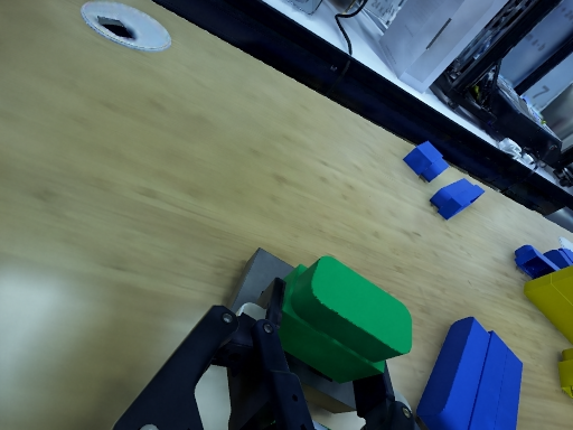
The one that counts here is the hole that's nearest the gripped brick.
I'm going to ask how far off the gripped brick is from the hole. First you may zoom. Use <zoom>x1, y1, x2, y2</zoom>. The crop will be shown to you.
<zoom>180, 200, 410, 430</zoom>
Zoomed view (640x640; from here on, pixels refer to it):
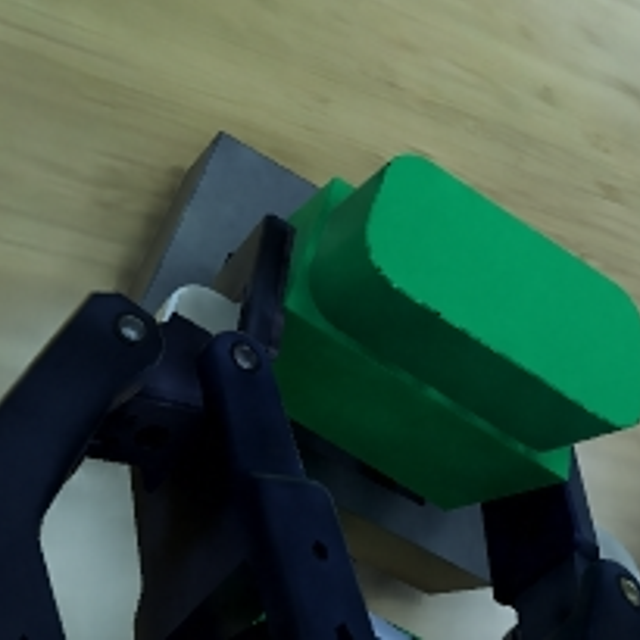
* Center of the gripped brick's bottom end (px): (347, 372)
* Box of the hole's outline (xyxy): [177, 249, 446, 508]
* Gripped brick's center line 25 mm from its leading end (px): (410, 340)
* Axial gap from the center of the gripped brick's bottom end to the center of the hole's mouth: 10 mm
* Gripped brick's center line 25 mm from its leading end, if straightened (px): (409, 340)
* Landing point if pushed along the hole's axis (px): (326, 384)
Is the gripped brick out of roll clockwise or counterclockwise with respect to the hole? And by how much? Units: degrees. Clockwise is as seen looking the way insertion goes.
Clockwise, 3°
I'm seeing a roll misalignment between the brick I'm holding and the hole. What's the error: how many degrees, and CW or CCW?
3° CW
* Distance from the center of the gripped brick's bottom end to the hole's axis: 2 mm
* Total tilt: 0°
